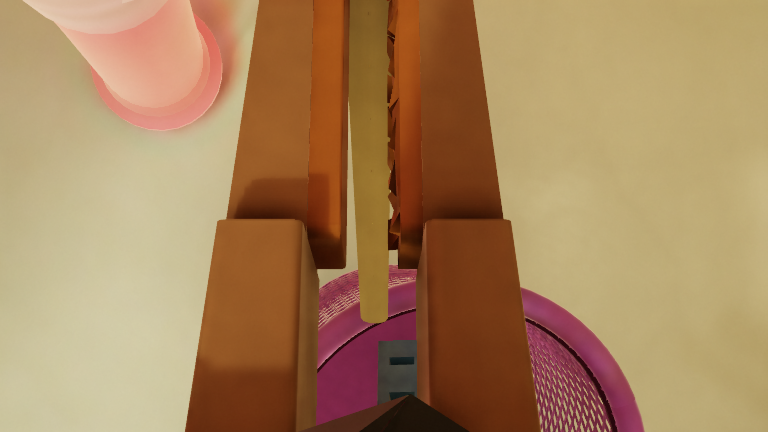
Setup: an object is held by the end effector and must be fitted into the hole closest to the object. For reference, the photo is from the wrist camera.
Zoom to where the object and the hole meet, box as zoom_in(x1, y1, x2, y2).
zoom_in(260, 192, 500, 432)
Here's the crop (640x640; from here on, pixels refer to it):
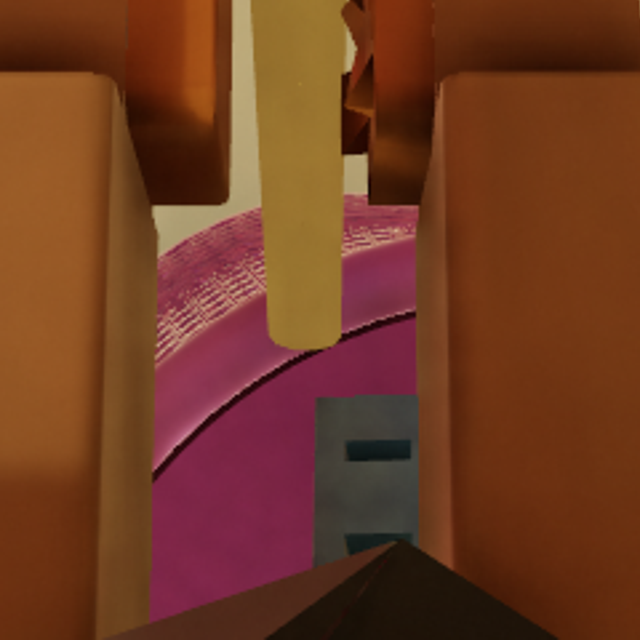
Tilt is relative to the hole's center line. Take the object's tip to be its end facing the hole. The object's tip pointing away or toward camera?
away
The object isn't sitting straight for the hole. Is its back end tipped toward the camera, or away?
Toward
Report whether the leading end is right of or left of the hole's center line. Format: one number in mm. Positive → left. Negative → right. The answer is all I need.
+2.6
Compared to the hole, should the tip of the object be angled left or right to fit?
Right.
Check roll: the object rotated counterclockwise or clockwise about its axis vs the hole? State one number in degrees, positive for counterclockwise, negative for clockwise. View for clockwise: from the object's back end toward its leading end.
-1
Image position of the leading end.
[305, 342]
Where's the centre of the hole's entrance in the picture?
[378, 544]
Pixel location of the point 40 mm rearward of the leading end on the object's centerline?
[300, 90]
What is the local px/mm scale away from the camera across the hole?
9.9
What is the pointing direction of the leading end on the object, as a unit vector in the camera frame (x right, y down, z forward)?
[0.00, 0.52, 0.86]
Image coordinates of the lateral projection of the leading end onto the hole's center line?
[339, 345]
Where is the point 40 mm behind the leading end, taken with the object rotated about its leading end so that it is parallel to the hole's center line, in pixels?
[242, 63]
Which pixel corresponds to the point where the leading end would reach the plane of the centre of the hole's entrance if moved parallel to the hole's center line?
[349, 541]
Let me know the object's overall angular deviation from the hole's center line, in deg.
6°
